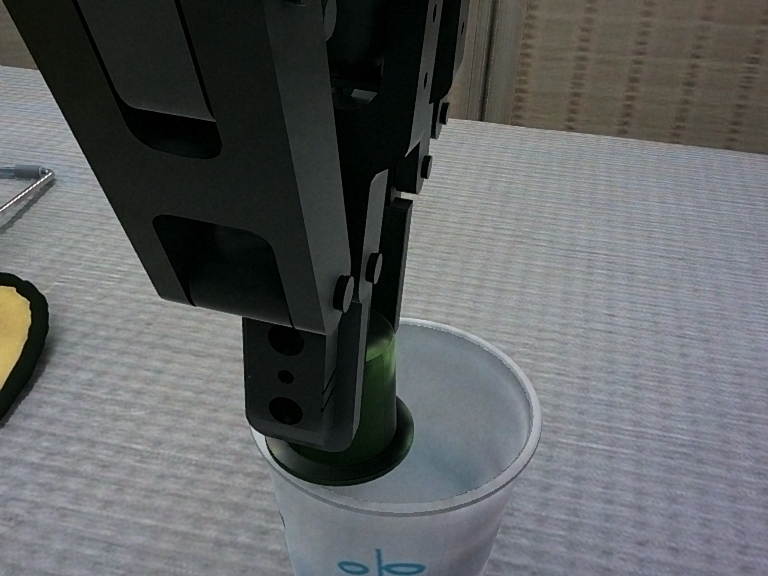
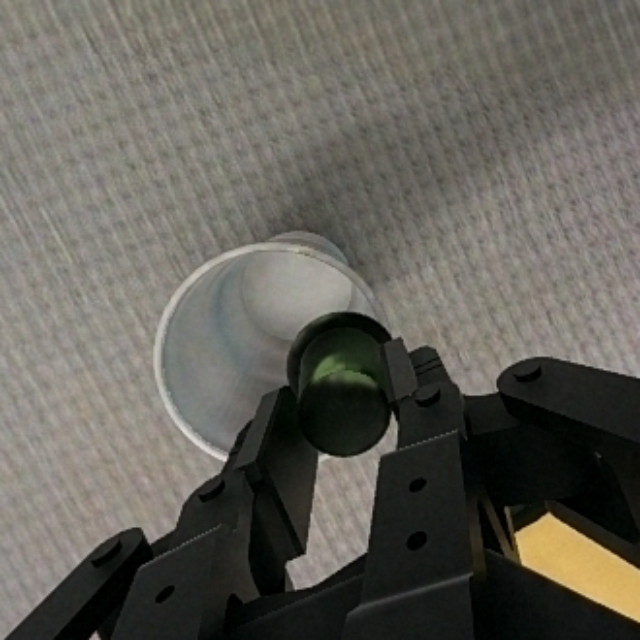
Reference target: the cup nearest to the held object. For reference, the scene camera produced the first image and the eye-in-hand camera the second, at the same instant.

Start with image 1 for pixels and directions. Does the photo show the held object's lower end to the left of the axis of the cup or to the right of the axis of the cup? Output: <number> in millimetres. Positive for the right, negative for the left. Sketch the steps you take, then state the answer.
Leading end at (339, 430), cup at (394, 397)
Gap along the axis ≈ 3.9 mm
Pushed straight in, it lands at (339, 443)
Its miss has a component of 53.4 px to the left
Scale that way ≈ 4.1 px/mm
Offset = 53.4 / 4.1 = 13.0 mm
Answer: -13.0

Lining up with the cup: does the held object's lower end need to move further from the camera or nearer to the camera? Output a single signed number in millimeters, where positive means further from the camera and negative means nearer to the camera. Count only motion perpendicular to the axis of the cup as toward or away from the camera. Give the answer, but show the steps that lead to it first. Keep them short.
Image 1: leading end at (339, 430), cup at (394, 397)
Image 2: leading end at (343, 365), cup at (274, 360)
Let g be the gap along the axis, d the offset away from image 1's camera, and s the offset to the right in image 1
s ≈ -13.0 mm
In image 1 it looks -8.4 mm out along the axis: 0.76 g + 0.65 d + 0.03 s = -8.4
In image 2 it looks 20.4 mm across the axis (right is positive): -0.58 d - 0.81 s = 20.4
Solving: g = 4.0 mm, d = -17.0 mm
Answer: 17.0
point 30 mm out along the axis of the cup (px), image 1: (400, 298)
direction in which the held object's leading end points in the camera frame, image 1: [-0.03, 0.85, 0.53]
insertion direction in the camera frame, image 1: [-0.04, 0.85, 0.53]
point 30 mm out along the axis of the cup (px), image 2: (258, 410)
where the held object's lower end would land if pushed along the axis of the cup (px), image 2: (343, 360)
